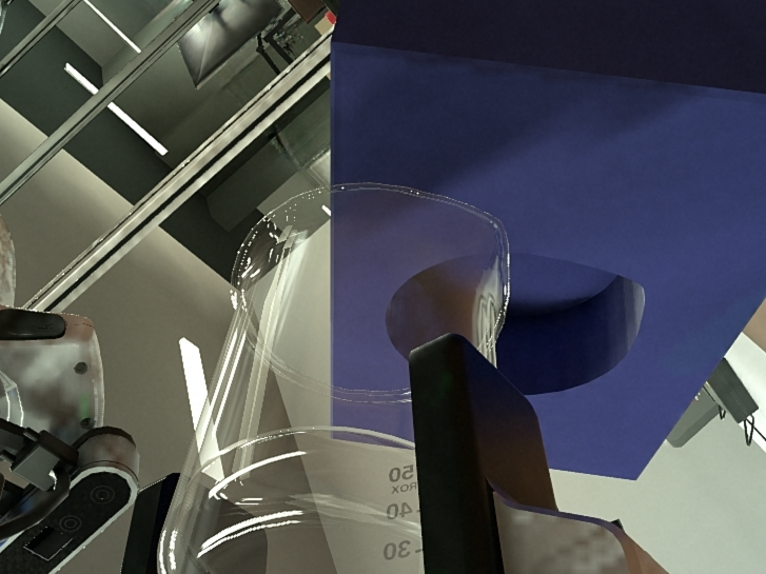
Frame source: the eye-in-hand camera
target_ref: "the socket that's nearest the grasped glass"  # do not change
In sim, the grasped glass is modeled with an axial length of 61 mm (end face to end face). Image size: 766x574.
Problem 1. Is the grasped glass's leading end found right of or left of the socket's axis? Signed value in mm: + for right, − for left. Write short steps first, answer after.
Leading end at x=378, y=294, socket at x=517, y=330
Gap along the axis ≈ 8.6 mm
Pushed straight in, it lands at x=384, y=257
Its miss has a component of 138.5 px left
Scale that way ≈ 5.24 px/mm
Offset = 138.5 / 5.24 = 26.4 mm
Final answer: -26.4
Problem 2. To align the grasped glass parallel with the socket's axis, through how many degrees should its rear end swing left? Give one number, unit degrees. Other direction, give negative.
+4
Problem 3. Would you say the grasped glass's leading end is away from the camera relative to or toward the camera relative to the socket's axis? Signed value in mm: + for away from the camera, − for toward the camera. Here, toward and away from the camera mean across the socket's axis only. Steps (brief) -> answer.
Leading end at x=378, y=294, socket at x=517, y=330
Gap along the axis ≈ 8.6 mm
Pushed straight in, it lands at x=384, y=257
Its miss has a component of 60.1 px toward the camera
Scale that way ≈ 3.14 px/mm
Offset = 60.1 / 3.14 = 19.1 mm
Final answer: -19.1
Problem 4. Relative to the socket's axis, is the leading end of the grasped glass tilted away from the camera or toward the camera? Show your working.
If it were straight, the grasped glass would be seen about 54° from end-on
It's seen about 38° from end-on
Its rear end leans 54 - 38 = 16° toward the camera, so its leading end points away from the camera
Final answer: Away
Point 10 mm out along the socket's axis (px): x=515, y=372
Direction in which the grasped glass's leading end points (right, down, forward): [0.06, -0.59, 0.80]
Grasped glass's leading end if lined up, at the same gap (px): x=516, y=367
